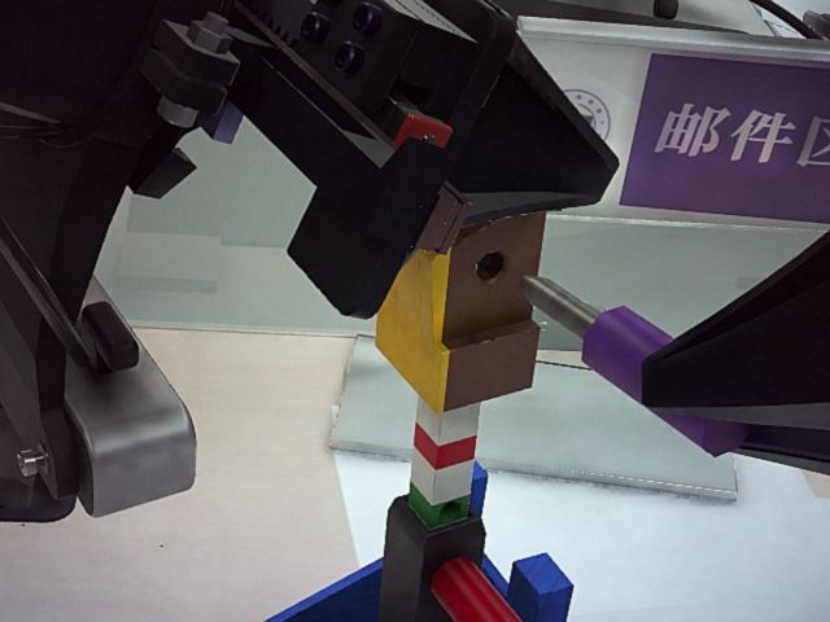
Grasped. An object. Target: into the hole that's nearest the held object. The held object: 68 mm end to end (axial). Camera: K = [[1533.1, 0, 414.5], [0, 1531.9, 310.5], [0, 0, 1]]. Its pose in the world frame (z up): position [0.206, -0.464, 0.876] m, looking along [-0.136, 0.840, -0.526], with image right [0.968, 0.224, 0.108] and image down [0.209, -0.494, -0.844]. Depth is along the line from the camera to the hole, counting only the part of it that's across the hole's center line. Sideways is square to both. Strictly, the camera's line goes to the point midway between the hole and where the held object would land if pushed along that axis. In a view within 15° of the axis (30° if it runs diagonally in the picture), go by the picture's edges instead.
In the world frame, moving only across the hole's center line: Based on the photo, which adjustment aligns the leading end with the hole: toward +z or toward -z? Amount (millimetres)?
2.4 mm -z

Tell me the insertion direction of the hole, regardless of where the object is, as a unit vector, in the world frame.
[-0.67, 0.74, 0.00]

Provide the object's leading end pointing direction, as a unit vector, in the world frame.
[-0.72, 0.69, -0.08]

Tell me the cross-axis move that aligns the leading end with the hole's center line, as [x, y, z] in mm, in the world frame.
[-1.3, -1.2, -2.4]
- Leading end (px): (525,281)
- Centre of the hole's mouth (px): (491,267)
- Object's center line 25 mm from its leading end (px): (594,328)
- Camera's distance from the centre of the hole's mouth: 36.1 cm
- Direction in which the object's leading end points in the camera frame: [-0.55, -0.43, 0.72]
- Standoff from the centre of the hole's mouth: 11.2 mm
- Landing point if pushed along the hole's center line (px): (499,257)
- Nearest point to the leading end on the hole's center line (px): (517,291)
